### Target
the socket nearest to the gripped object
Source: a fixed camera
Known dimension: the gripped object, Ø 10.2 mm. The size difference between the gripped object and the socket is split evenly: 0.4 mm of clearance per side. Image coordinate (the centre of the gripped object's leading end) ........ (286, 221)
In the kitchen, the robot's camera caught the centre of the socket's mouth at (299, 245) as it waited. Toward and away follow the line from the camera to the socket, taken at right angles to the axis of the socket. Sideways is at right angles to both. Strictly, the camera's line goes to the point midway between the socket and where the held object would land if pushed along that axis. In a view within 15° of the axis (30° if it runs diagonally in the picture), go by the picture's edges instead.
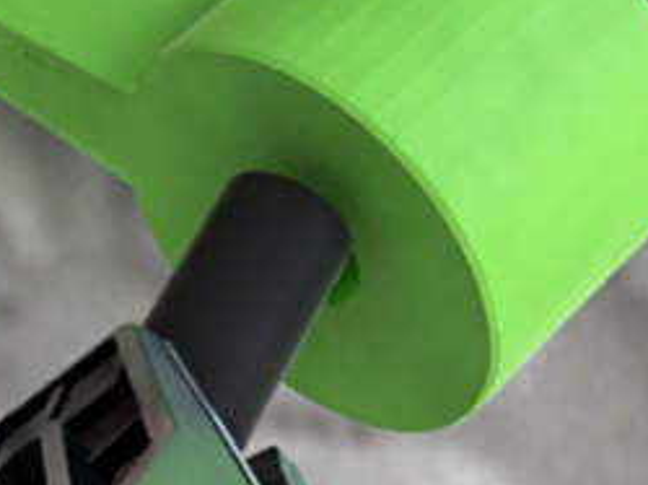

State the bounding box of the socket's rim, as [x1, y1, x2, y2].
[240, 182, 360, 308]
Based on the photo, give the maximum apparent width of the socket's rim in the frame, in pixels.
154
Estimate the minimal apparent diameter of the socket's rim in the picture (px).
80
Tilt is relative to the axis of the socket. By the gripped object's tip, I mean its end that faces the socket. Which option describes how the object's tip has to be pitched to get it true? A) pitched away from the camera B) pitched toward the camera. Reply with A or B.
B
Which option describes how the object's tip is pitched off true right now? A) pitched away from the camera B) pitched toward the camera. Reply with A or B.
A
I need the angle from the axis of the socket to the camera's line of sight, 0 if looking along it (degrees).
58.1
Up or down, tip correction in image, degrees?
Down 14.8°
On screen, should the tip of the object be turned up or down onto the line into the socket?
down
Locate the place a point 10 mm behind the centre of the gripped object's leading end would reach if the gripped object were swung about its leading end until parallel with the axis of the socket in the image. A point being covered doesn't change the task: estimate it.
(196, 303)
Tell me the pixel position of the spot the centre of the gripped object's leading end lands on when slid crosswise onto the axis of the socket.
(276, 267)
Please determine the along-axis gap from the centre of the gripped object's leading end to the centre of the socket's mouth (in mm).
2.8
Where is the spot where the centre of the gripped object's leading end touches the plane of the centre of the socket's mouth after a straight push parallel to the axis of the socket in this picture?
(310, 199)
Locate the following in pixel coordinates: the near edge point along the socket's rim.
(330, 217)
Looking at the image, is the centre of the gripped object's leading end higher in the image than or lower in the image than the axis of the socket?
Higher
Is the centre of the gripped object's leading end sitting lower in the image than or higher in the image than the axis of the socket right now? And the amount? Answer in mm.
1.9 mm higher
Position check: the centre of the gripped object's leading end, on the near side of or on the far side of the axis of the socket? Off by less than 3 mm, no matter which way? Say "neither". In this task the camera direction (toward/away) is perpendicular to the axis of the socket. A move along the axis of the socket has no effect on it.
Near side
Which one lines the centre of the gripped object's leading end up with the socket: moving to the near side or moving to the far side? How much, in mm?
5.3 mm to the far side
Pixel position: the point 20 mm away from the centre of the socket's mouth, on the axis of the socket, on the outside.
(121, 410)
